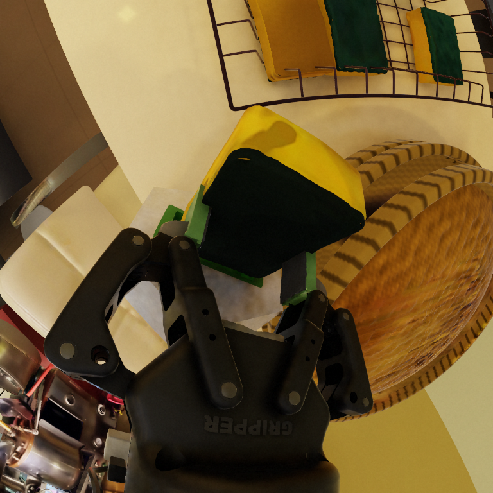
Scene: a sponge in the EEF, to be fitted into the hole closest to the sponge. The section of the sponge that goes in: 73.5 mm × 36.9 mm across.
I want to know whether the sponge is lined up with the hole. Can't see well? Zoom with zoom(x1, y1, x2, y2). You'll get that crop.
zoom(140, 60, 390, 310)
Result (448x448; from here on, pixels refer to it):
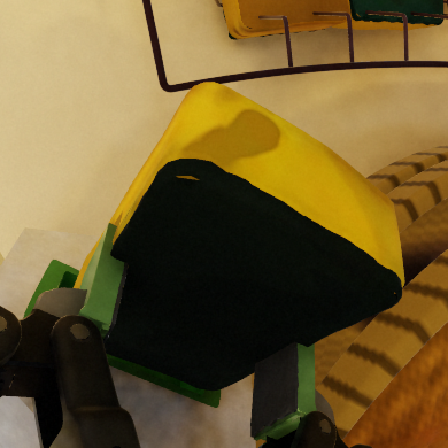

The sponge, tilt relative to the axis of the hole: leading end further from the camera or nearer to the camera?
further

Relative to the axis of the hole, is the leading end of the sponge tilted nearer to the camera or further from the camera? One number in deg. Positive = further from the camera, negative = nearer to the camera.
20

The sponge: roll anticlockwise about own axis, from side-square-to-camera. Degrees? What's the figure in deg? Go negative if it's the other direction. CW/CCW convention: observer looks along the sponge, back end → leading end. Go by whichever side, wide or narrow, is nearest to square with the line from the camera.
28
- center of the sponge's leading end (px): (147, 329)
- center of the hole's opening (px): (132, 331)
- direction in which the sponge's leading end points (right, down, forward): [-0.46, 0.34, 0.82]
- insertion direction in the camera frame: [-0.50, 0.62, 0.60]
